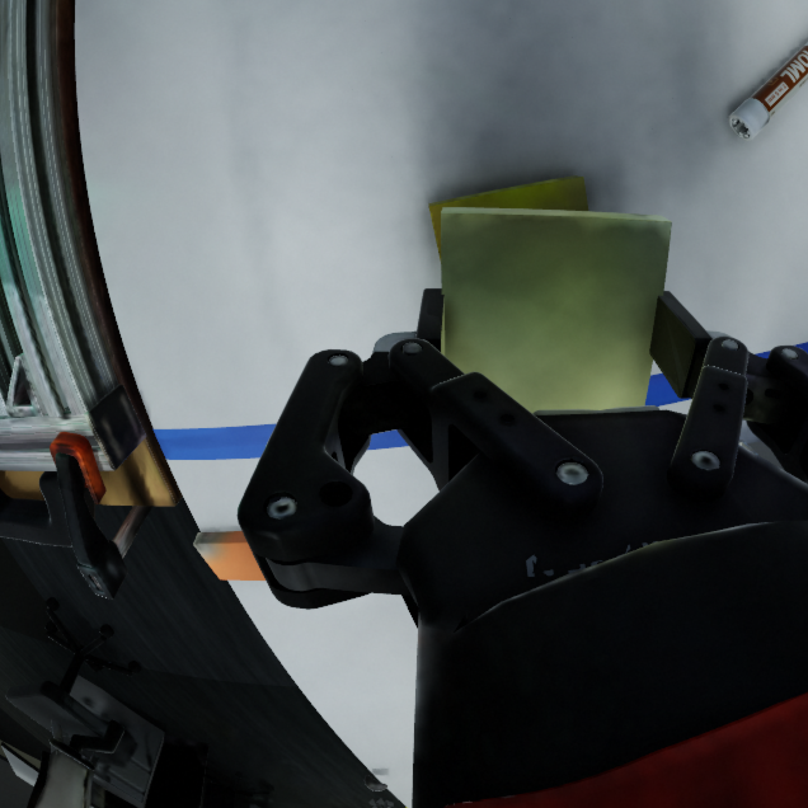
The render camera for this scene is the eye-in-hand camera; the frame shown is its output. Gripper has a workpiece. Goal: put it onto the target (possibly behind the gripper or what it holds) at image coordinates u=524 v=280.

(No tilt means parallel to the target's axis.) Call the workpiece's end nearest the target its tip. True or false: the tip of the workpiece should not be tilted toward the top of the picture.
True
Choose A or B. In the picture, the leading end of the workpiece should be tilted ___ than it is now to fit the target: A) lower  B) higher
A
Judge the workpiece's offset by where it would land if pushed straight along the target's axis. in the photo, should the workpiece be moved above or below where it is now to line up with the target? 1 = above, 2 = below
2
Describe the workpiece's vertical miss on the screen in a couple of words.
Too far up
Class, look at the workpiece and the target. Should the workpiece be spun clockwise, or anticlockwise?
anticlockwise
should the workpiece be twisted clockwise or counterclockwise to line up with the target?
counterclockwise
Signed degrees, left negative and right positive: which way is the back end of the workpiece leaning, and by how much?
-5.4°
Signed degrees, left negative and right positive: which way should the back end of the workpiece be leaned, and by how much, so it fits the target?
+5.4°
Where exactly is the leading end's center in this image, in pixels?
(550, 315)
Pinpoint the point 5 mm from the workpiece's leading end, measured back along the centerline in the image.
(553, 321)
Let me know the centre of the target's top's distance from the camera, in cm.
23.7 cm
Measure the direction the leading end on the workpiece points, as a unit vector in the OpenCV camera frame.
[-0.01, -0.34, 0.94]
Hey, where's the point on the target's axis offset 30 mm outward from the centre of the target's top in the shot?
(538, 297)
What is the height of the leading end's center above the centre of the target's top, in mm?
67.0
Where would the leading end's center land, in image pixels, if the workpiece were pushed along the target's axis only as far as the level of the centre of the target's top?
(514, 272)
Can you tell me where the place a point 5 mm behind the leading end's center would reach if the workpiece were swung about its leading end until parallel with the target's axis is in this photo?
(554, 320)
